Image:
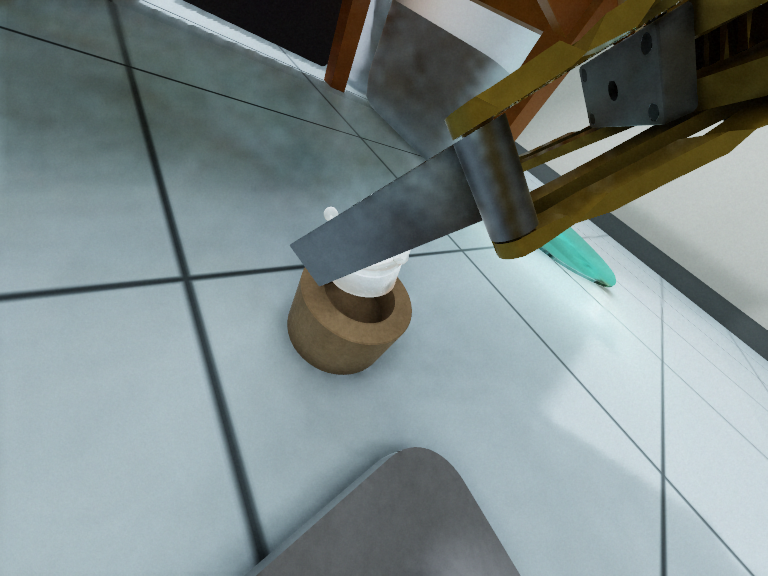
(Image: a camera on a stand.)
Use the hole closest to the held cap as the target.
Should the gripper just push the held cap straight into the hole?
No. Tilt the held cap's tail end 14 deg right and 3 deg towards the camera, pivoting on its bottom. Shift the held cap 4.2 mm right and 1.9 mm towards the camera. Then guide it straight in.
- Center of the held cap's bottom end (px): (362, 274)
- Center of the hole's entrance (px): (361, 290)
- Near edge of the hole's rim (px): (346, 316)
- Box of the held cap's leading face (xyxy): [328, 256, 394, 297]
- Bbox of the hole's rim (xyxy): [324, 263, 394, 323]
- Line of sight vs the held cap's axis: 54 deg
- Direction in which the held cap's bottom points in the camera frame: [-0.23, 0.76, 0.61]
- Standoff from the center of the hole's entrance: 9.5 mm
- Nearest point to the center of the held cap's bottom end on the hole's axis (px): (367, 280)
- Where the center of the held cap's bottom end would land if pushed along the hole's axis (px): (356, 285)
